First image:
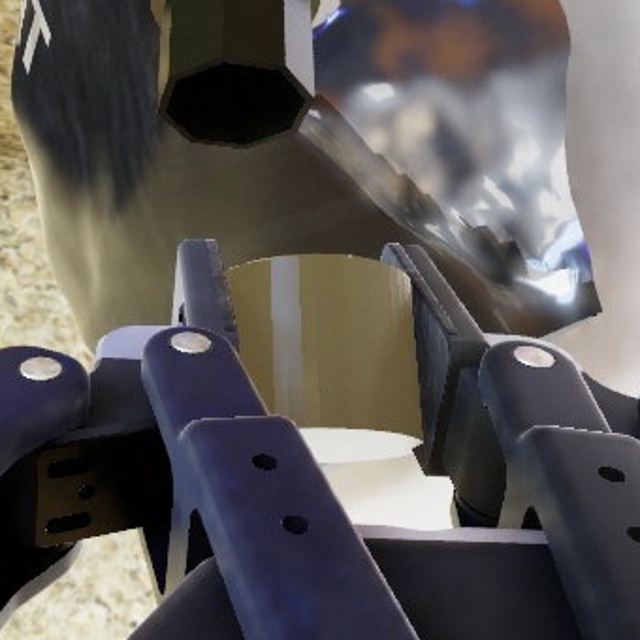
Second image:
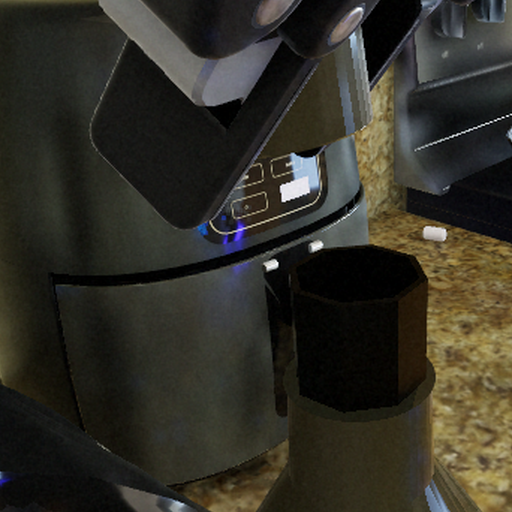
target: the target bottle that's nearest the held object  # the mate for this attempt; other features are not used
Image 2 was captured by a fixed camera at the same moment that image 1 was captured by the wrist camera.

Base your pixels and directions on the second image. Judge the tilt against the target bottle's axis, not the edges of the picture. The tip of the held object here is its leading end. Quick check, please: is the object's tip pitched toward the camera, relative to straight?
Yes
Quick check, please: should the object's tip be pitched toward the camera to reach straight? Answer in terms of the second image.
No
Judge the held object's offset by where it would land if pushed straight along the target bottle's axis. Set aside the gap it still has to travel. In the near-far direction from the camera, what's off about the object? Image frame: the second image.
It's too near the camera.
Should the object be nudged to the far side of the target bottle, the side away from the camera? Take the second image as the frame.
Yes
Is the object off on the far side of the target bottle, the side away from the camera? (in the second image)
No
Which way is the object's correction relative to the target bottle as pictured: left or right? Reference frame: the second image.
Right
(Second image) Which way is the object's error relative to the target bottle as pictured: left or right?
Left
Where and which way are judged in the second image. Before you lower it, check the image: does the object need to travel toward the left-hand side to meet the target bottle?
No
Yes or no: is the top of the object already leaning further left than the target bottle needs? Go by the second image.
yes
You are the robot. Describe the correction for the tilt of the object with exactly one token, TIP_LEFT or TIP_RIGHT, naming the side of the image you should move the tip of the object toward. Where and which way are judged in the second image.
TIP_LEFT
